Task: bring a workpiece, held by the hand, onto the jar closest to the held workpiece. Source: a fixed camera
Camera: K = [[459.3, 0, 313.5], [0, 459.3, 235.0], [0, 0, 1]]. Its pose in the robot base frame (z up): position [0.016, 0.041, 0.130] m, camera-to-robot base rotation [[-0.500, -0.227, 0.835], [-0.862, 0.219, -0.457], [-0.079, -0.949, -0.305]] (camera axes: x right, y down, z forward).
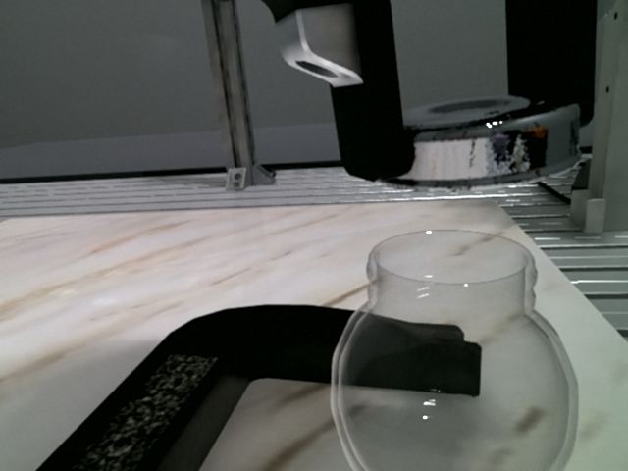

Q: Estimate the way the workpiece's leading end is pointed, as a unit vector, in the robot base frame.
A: [-0.01, -0.08, -1.00]

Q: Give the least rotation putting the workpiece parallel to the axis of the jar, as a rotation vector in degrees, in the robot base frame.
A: [4, 0, 0]

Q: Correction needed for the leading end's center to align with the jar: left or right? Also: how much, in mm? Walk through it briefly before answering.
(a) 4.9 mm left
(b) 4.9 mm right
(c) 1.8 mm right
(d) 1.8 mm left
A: Leading end at (467, 164), jar at (447, 253)
Gap along the axis ≈ 27.5 mm
Pushed straight on, it lands at (465, 260)
Its miss has a component of 17.6 px right
Scale that way ≈ 3.58 px/mm
Offset = 17.6 / 3.58 = 4.9 mm
=> a

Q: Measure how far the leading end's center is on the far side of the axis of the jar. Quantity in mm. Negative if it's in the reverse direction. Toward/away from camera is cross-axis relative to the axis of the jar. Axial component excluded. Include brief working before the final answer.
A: Leading end at (467, 164), jar at (447, 253)
Gap along the axis ≈ 27.5 mm
Pushed straight on, it lands at (465, 260)
Its miss has a component of 6.6 px to the near side
Scale that way ≈ 1.22 px/mm
Offset = 6.6 / 1.22 = 5.4 mm
=> -5.4

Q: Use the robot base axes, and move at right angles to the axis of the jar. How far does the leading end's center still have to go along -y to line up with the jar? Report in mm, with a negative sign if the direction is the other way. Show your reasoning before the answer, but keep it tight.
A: Move right ≈ -4.9 mm, along [-0.73, -0.68, 0.00]
Move to the far side ≈ 5.4 mm, along [0.68, -0.73, 0.00]
y: -4.9 × -0.68 + 5.4 × -0.73 = -0.6 mm
=> 0.6

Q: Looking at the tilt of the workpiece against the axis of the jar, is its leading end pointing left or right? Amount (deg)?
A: 3 degrees right

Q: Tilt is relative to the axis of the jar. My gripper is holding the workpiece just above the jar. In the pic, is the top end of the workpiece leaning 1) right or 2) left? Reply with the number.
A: 2

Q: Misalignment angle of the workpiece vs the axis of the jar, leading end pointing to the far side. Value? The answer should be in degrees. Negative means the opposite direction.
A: 3

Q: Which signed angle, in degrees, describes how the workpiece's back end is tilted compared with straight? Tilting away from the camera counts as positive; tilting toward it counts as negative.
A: -3°

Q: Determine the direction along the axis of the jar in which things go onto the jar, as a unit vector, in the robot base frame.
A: [0.00, 0.00, -1.00]
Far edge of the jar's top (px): (449, 229)
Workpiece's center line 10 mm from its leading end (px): (466, 126)
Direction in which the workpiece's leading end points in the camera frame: [0.15, 0.93, 0.33]
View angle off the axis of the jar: 70 degrees
